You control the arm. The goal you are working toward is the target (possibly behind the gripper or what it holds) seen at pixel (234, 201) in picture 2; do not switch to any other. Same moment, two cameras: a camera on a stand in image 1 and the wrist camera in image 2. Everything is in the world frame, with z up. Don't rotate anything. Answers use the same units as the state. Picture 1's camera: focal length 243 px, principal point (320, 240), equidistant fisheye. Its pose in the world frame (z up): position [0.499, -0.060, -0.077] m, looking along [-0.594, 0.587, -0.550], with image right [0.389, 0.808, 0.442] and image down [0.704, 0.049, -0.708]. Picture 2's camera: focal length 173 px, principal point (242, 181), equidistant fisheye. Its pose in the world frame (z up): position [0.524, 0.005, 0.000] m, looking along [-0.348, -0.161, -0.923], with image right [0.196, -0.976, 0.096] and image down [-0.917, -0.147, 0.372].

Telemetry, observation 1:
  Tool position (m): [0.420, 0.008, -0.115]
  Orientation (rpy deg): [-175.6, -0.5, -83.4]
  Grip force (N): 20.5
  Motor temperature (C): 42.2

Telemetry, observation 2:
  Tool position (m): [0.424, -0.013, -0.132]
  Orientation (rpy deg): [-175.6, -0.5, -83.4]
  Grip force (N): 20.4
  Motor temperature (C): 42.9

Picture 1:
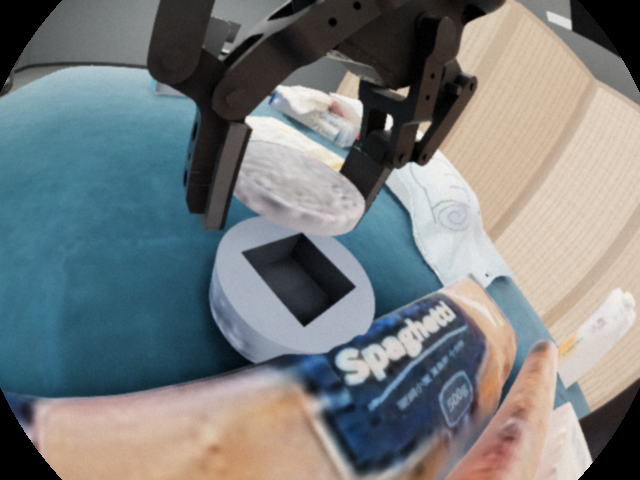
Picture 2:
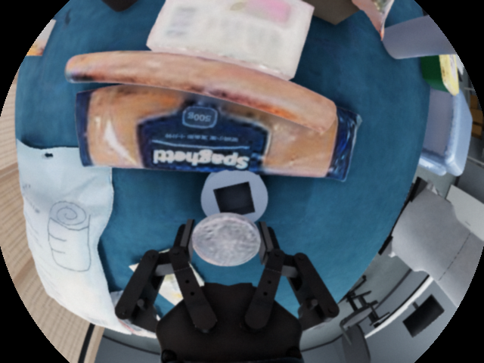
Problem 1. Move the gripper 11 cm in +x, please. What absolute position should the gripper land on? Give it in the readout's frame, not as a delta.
[0.534, -0.013, -0.132]
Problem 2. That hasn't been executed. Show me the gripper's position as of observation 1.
[0.420, 0.008, -0.115]
